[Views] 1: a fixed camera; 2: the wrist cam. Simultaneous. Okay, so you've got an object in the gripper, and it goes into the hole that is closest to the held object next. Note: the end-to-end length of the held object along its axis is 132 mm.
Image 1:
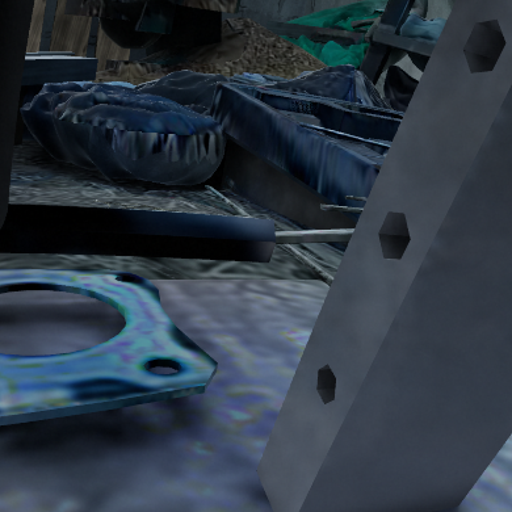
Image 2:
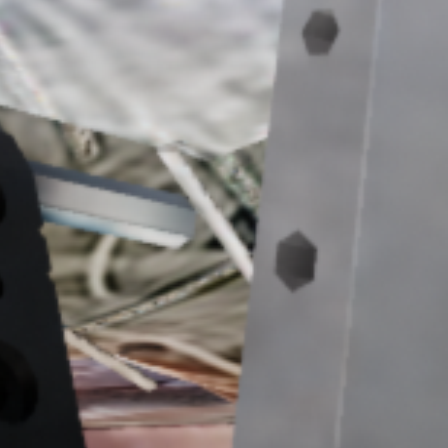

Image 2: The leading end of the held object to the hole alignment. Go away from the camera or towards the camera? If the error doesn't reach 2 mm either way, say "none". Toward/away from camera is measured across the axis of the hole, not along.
none

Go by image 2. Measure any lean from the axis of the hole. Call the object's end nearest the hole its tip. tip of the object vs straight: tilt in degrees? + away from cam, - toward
+3°

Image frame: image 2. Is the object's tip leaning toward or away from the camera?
It's leaning away from the camera.

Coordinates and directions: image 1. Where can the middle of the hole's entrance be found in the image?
(393, 236)

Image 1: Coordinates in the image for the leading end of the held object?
(266, 240)

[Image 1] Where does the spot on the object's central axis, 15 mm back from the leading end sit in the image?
(145, 232)

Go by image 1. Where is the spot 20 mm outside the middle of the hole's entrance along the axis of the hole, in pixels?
(255, 226)

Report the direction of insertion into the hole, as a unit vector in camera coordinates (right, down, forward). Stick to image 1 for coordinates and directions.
[0.83, -0.05, 0.56]

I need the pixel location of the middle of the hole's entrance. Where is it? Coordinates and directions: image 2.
(295, 260)

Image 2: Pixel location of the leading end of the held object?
(179, 221)

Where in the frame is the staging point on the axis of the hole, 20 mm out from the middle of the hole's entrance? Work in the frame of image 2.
(164, 235)

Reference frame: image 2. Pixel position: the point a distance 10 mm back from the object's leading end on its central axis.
(112, 207)

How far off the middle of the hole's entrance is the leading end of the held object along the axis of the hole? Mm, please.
18.0 mm

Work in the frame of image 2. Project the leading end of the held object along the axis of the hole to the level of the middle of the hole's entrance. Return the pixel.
(296, 245)

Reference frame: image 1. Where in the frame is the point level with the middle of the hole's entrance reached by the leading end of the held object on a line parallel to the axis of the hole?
(389, 247)

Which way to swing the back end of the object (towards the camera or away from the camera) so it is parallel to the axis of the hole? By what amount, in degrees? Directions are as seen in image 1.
3° towards

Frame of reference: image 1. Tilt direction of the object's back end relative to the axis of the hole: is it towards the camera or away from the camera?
Away
